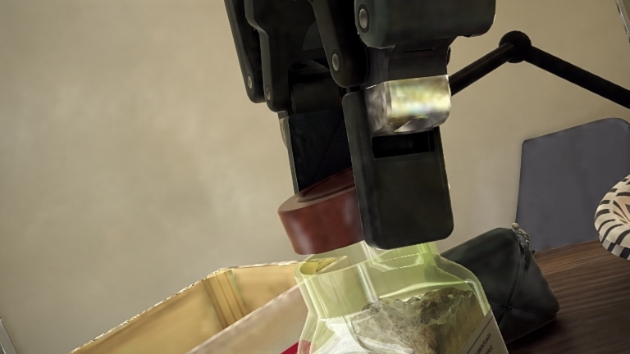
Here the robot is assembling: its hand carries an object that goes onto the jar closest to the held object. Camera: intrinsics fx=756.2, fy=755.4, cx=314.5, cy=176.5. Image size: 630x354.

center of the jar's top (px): [359, 246]
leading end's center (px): [371, 218]
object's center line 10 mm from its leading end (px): [357, 184]
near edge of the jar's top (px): [364, 262]
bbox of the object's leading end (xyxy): [294, 183, 450, 255]
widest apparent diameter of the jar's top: 144 px
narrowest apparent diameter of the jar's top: 32 px
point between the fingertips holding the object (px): [369, 244]
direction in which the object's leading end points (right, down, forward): [0.39, 0.91, 0.12]
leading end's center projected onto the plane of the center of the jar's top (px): [378, 236]
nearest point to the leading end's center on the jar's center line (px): [351, 227]
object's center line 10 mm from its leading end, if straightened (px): [357, 184]
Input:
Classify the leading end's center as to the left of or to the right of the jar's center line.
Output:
right
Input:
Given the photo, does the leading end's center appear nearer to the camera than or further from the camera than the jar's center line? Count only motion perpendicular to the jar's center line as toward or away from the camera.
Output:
further
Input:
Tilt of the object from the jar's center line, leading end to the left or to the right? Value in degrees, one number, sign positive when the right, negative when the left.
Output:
1
